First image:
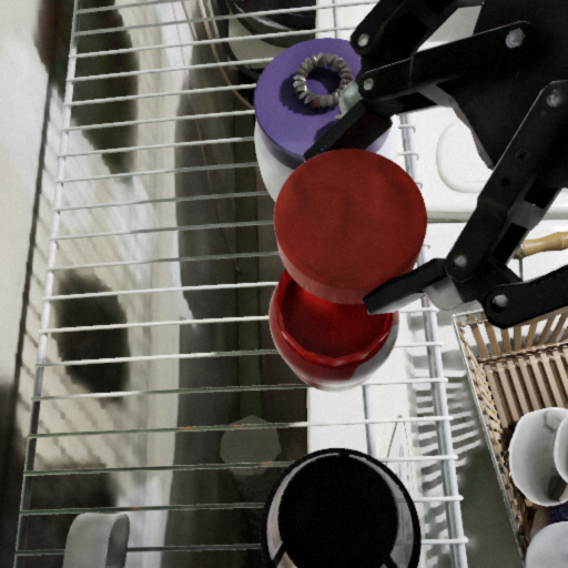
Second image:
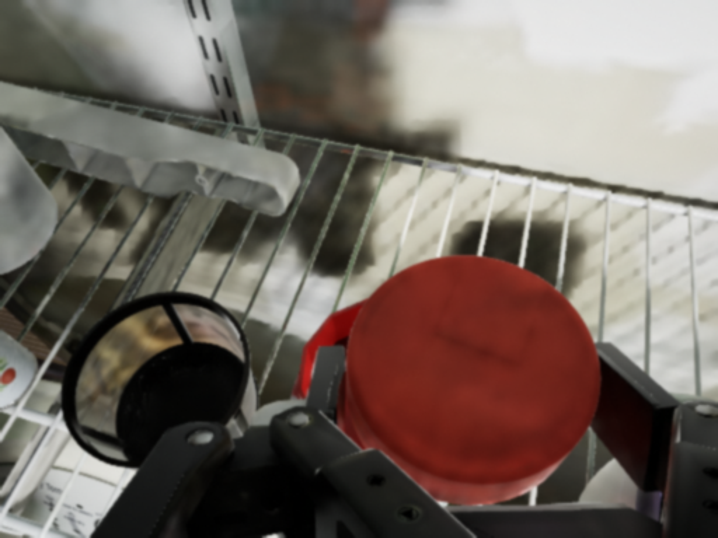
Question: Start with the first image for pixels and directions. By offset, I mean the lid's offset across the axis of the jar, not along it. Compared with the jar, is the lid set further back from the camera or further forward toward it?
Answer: Further back
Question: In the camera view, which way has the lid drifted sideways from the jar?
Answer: To the right
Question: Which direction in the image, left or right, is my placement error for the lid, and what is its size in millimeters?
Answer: Right, 4 mm
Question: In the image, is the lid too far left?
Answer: No
